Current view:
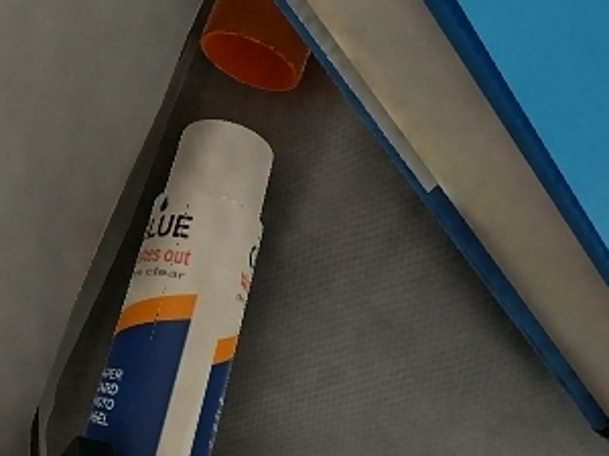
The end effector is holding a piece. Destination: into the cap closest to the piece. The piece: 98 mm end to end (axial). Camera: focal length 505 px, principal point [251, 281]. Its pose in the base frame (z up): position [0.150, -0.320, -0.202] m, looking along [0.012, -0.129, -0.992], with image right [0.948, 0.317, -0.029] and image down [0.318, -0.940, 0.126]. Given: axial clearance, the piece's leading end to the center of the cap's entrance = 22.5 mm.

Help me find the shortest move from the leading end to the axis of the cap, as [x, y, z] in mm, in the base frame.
[-2.7, 0.0, -0.6]
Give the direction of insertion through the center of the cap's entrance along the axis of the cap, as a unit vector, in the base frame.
[0.04, 0.99, -0.15]
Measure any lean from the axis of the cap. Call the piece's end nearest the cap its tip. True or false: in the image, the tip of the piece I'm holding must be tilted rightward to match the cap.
True
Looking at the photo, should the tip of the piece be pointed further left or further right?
It should be pointed further right.
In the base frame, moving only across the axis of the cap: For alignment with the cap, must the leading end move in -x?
yes
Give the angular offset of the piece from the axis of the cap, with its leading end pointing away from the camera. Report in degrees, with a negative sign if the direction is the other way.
17
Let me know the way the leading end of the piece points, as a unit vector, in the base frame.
[-0.09, 0.91, -0.41]
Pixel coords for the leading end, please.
[227, 149]
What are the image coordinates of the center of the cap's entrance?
[249, 63]
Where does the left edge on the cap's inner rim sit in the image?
[203, 42]
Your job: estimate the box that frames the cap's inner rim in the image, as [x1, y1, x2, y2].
[204, 33, 295, 89]
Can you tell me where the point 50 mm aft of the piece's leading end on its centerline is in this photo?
[175, 341]
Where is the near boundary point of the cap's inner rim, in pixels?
[257, 42]
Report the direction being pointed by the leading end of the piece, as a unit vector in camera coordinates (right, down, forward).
[0.22, -0.93, 0.29]
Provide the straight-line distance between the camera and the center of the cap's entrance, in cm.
13.9 cm
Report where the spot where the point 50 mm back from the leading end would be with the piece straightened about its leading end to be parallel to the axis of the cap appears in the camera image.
[155, 335]
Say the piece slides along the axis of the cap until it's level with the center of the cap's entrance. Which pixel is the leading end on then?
[259, 66]
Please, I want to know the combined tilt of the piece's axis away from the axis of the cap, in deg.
18°
